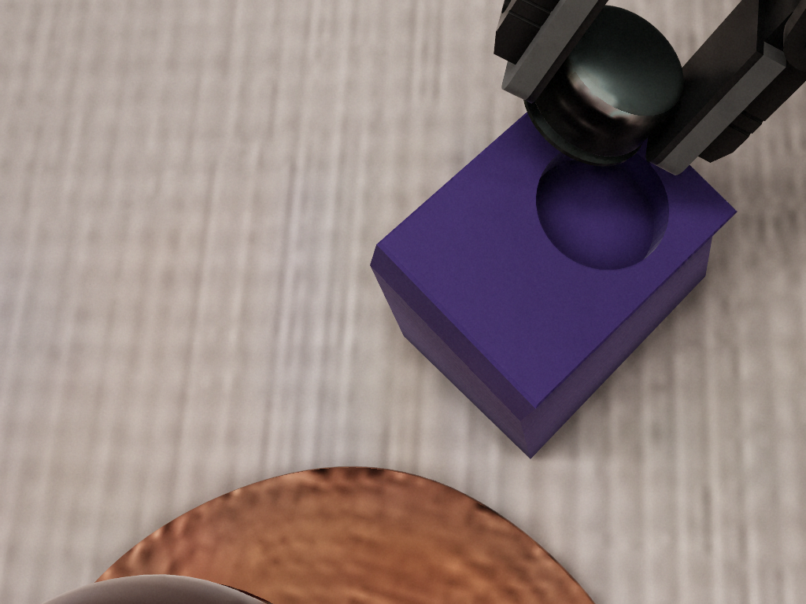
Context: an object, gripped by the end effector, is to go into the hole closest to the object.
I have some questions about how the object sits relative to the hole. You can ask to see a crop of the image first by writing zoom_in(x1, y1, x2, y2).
zoom_in(336, 0, 806, 470)
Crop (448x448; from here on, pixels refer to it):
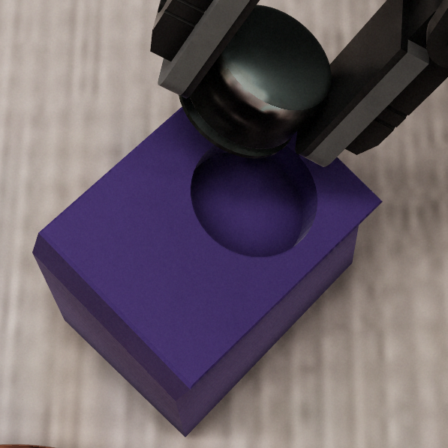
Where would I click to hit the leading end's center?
(236, 102)
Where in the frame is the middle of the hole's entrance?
(254, 195)
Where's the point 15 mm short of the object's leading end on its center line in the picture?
(270, 63)
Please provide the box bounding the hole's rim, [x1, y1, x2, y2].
[190, 134, 317, 257]
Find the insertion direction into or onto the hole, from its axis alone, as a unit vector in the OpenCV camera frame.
[-0.12, 0.26, 0.96]
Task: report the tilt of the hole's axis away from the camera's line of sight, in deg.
25.5 deg
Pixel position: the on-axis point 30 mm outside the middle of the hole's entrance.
(293, 146)
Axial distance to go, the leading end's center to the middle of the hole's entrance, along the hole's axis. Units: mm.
13.2 mm
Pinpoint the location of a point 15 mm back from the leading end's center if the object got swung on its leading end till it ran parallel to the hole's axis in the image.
(254, 73)
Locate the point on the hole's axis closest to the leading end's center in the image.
(270, 175)
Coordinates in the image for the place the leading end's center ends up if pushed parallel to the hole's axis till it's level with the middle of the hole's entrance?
(222, 125)
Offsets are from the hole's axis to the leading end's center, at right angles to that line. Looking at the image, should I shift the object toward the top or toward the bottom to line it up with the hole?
Shift it toward the bottom of the image.
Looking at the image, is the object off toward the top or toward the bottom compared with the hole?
It's off toward the top of the image.
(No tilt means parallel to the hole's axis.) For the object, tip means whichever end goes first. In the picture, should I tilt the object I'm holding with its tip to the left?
No
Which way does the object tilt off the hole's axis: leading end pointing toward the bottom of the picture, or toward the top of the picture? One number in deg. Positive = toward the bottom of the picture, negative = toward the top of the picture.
11.7
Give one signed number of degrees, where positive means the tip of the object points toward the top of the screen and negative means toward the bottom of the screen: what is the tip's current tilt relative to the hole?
-11.7
